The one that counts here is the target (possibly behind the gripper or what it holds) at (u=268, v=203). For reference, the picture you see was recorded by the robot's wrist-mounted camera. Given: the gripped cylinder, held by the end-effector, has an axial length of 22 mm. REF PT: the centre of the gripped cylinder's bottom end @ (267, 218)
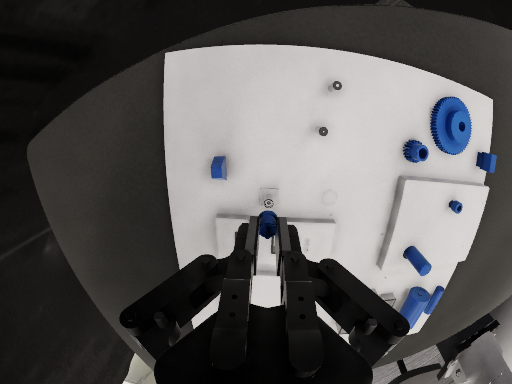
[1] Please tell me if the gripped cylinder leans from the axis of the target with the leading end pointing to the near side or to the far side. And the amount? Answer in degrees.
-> 9.8 deg to the near side
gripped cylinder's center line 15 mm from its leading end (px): (267, 230)
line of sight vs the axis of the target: 20.9 deg
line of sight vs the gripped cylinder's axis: 34.5 deg
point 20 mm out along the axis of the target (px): (268, 213)
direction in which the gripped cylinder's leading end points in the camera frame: [0.05, -0.46, 0.88]
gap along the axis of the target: 0.0295 m
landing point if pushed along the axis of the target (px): (268, 203)
